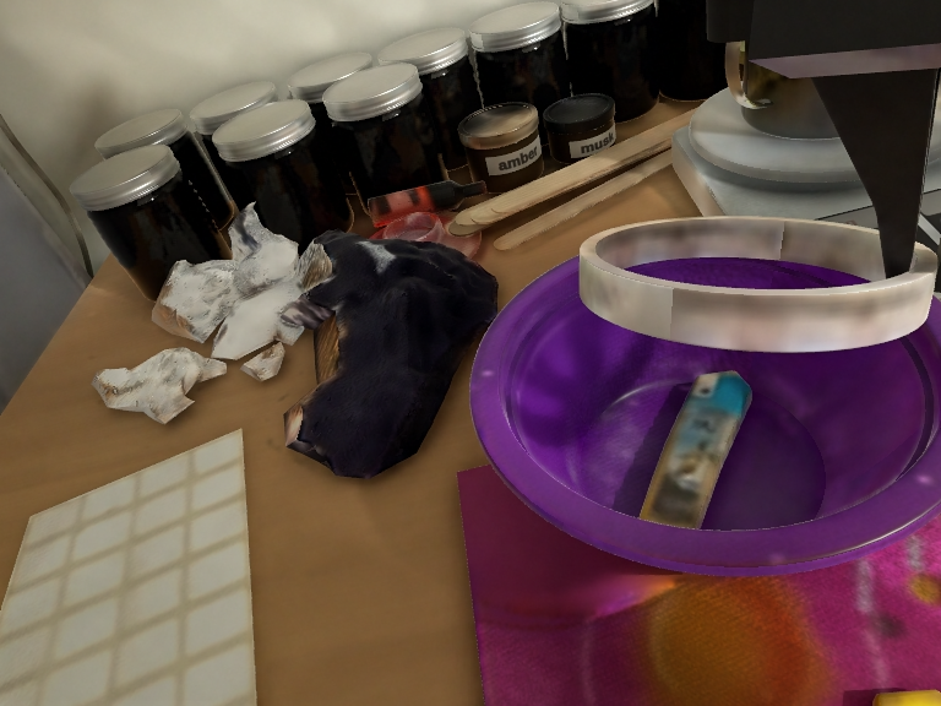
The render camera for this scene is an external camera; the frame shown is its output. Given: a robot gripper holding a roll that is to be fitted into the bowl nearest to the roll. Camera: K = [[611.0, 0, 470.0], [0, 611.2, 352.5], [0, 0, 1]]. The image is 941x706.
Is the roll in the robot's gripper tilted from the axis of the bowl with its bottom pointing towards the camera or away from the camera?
towards
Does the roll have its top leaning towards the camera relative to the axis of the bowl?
no
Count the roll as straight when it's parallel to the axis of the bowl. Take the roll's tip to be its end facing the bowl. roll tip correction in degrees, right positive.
3.1
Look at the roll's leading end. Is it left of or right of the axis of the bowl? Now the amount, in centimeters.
right, 1.11 cm
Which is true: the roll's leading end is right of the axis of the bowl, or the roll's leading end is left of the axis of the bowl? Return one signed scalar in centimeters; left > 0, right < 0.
-1.11
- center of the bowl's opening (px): [697, 350]
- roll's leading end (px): [736, 292]
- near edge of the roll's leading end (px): [744, 351]
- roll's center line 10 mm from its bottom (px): [740, 260]
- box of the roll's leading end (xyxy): [579, 254, 927, 353]
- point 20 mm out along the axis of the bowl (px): [697, 304]
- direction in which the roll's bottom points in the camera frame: [0.06, 0.92, 0.39]
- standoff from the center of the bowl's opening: 2.53 cm
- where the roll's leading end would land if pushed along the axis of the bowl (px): [732, 352]
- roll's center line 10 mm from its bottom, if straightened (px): [738, 265]
